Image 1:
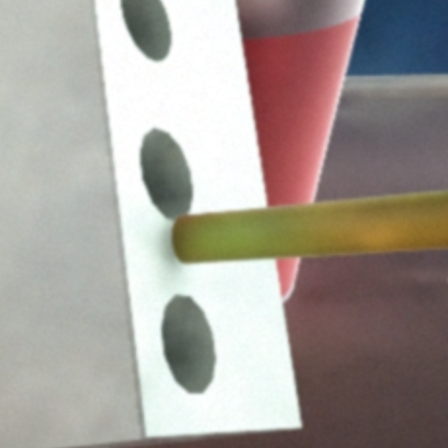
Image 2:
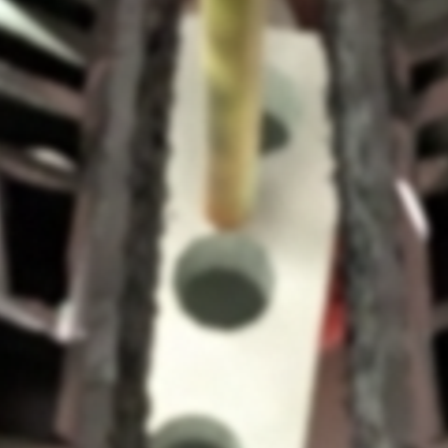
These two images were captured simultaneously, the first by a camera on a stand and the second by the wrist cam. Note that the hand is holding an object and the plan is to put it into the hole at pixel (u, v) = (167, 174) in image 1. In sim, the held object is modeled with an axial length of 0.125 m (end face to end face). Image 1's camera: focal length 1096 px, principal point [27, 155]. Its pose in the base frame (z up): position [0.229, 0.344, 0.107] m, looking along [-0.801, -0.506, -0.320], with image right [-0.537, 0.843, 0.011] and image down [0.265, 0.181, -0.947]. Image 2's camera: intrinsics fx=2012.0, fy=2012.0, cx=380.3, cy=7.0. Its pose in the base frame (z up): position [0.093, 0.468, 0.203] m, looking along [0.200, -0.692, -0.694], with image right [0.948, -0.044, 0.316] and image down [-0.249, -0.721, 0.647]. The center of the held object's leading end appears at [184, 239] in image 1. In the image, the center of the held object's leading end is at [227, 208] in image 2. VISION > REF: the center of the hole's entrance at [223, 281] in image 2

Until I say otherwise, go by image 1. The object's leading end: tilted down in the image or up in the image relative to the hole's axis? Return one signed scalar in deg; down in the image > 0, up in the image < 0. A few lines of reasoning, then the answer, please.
Leading end at [184, 239]
20 mm back along its center line: [345, 226]
If it were straight, that would be at [340, 203]
The difference has a component of 24.2 px down in the image
At about 9.25 px/mm, that's 24.2 / 9.25 = 2.6 mm
Its rear end leans asin(2.6 / 20) = 7° that way, so its leading end points up in the image
Answer: -7

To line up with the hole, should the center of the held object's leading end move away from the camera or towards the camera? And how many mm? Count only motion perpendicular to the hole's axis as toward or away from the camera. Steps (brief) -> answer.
Image 1: leading end at [184, 239], hole at [167, 174]
Image 2: leading end at [227, 208], hole at [223, 281]
Let g be the gap along the axis, d the offset away from image 1's camera, and s the offset downward in image 1
s ≈ 8.1 mm
In image 1 it looks -0.2 mm out along the axis: 0.87 g + 0.5 d - 0.02 s = -0.2
In image 2 it looks -0.4 mm across the axis (right is positive): -0.98 d - 0.19 s = -0.4
Solving: g = 0.6 mm, d = -1.2 mm
Answer: 1.2 mm away
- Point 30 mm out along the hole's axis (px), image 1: [407, 107]
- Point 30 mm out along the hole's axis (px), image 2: [231, 205]
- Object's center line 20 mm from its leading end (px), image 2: [231, 130]
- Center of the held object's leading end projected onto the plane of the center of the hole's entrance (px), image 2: [227, 209]
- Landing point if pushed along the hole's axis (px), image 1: [179, 240]
